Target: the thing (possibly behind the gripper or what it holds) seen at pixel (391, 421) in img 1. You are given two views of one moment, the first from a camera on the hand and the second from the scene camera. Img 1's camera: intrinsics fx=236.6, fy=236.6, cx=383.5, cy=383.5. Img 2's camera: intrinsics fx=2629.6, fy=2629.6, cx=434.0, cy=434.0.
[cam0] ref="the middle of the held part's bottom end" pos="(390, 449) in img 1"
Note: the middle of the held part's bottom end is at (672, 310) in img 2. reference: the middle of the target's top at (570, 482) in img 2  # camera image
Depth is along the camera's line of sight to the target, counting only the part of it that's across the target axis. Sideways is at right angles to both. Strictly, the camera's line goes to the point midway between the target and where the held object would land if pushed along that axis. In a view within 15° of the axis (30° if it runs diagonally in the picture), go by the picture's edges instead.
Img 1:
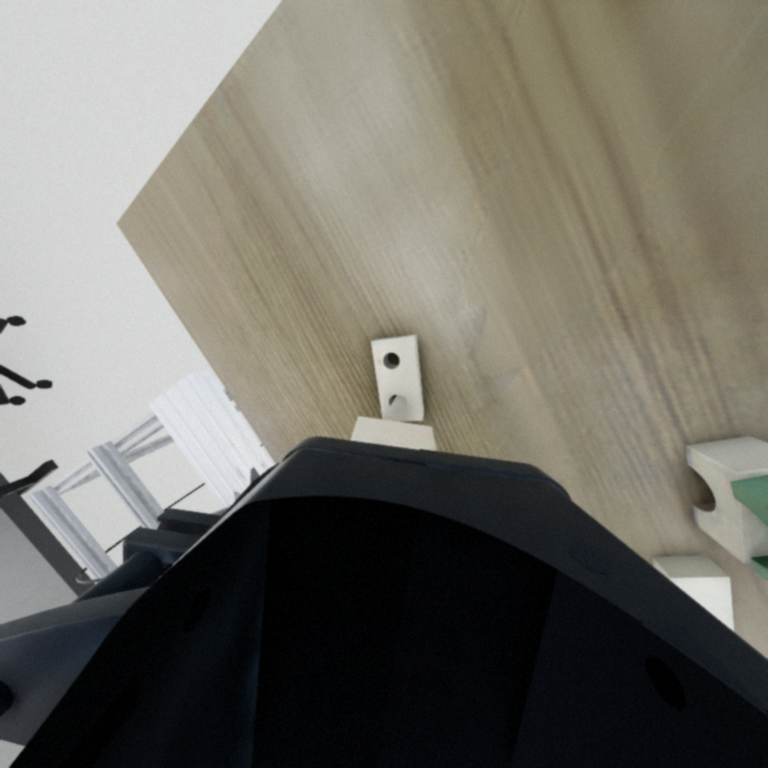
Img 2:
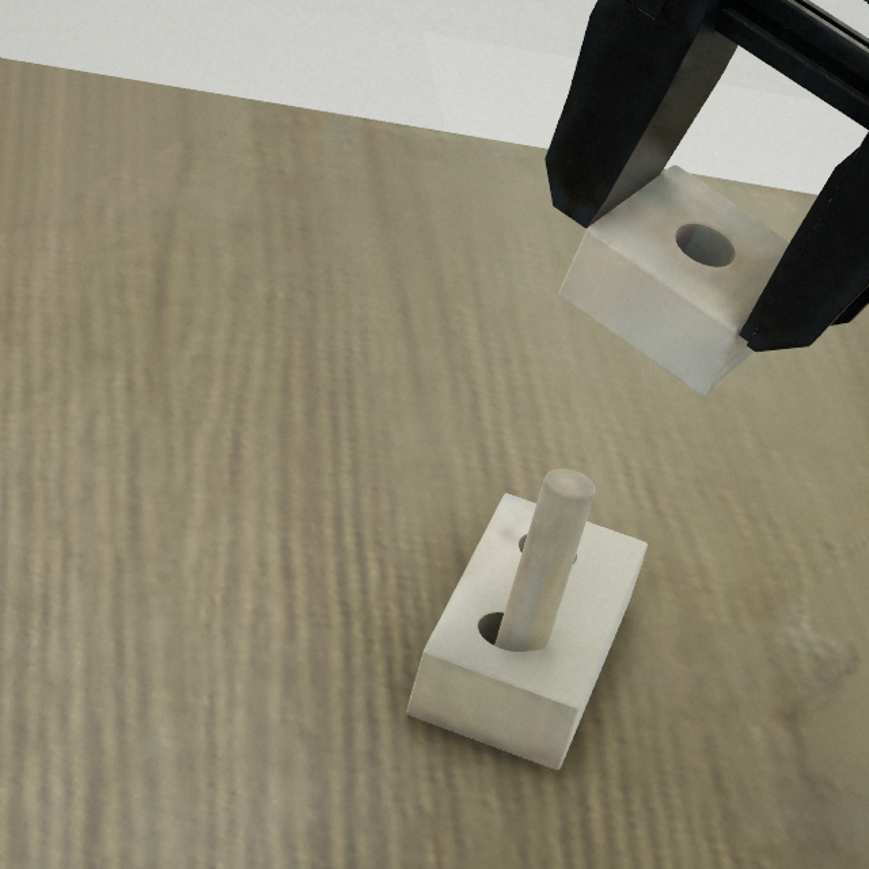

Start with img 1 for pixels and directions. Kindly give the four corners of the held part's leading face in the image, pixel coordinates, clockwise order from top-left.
(357, 415), (433, 425), (420, 480), (353, 470)

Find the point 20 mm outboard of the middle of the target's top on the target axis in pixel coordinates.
(383, 438)

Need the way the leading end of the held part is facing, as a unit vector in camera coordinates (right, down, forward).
[0.07, -0.41, 0.91]

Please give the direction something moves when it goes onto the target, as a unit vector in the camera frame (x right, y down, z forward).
[0.23, -0.27, 0.94]

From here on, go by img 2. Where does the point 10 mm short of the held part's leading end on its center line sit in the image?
(694, 266)

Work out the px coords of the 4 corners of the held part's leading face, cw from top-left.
(555, 295), (642, 227), (785, 325), (704, 399)

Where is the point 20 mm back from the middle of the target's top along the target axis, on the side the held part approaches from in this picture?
(600, 385)

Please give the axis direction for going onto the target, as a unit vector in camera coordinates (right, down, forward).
[-0.22, 0.83, 0.51]

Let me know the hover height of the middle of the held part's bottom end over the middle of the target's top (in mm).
36.1 mm

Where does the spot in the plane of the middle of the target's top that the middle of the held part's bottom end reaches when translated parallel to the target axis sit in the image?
(616, 487)

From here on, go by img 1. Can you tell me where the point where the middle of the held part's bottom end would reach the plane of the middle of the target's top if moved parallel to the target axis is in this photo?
(403, 415)

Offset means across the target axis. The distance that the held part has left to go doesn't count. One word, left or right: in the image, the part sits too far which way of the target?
right

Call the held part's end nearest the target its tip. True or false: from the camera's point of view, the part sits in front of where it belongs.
True

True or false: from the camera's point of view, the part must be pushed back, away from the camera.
True

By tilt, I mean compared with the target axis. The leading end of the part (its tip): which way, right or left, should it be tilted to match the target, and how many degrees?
Right, 11°

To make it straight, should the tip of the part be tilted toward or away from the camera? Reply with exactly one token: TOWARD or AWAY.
AWAY

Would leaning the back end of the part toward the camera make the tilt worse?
No

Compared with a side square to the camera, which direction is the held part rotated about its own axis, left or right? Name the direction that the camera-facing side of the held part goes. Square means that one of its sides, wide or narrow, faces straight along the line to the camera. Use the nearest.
right

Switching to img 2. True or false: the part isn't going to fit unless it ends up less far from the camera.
True

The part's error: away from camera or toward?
Away from the camera.
